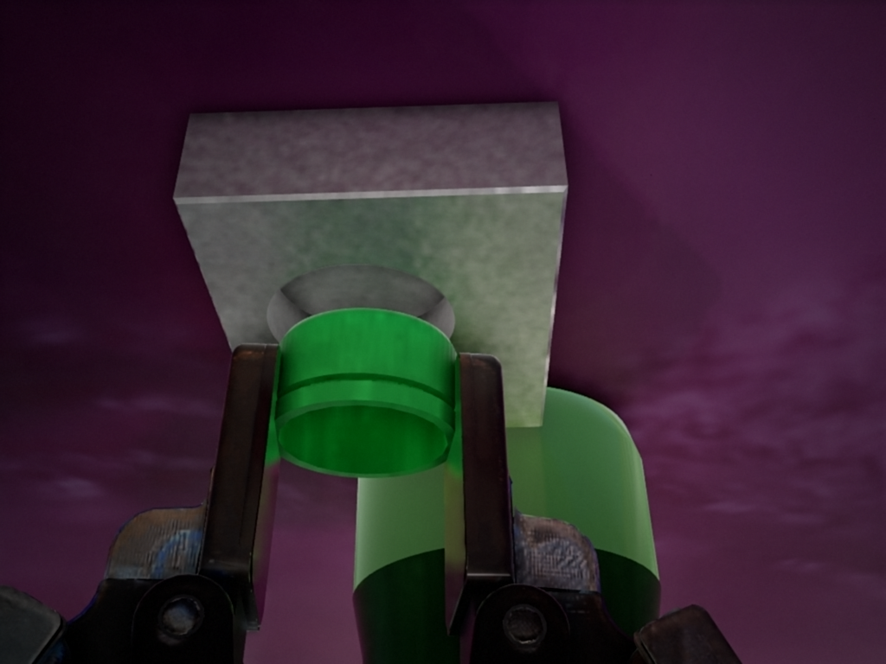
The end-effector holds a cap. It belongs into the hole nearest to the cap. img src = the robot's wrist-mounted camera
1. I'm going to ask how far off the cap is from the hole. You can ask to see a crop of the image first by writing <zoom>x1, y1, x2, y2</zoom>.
<zoom>180, 210, 550, 580</zoom>
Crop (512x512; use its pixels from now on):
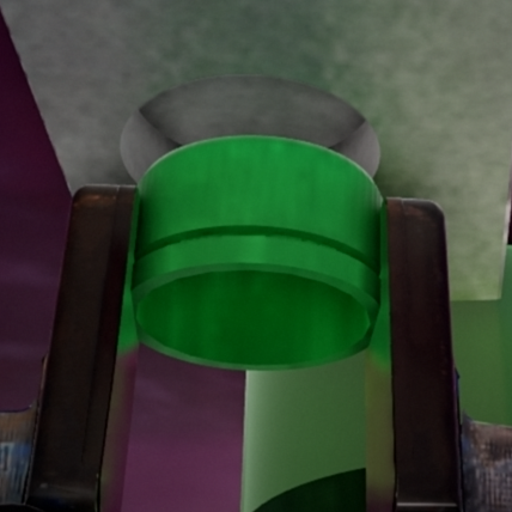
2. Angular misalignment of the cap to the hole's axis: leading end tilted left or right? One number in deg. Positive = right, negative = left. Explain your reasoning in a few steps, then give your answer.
Leading end at (260, 192)
10 mm back along its center line: (256, 269)
If it were straight, that would be at (257, 266)
The difference has a component of 1.0 px left
At about 8.82 px/mm, that's 1.0 / 8.82 = 0.1 mm
Its tail end leans asin(0.1 / 10) = 1° that way, so its leading end points right
So: 1
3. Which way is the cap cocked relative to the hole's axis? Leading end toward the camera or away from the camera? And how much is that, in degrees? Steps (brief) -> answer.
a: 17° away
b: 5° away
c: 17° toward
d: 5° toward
If it were straight, the cap would be seen about 56° from end-on
It's seen about 61° from end-on
Its tail end leans 61 - 56 = 5° away from the camera, so its leading end points toward the camera
So: d
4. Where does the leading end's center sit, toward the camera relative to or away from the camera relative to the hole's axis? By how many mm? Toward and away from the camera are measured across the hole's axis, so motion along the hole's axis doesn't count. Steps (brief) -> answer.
Leading end at (260, 192), hole at (250, 155)
Gap along the axis ≈ 2.5 mm
Pushed straight in, it lands at (261, 175)
Its miss has a component of 19.5 px away from the camera
Scale that way ≈ 4.88 px/mm
Offset = 19.5 / 4.88 = 4.0 mm
So: away, 4.0 mm
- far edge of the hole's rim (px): (248, 224)
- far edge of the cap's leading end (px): (257, 247)
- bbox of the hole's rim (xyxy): [120, 74, 379, 224]
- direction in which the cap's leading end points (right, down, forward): [0.01, -0.86, 0.51]
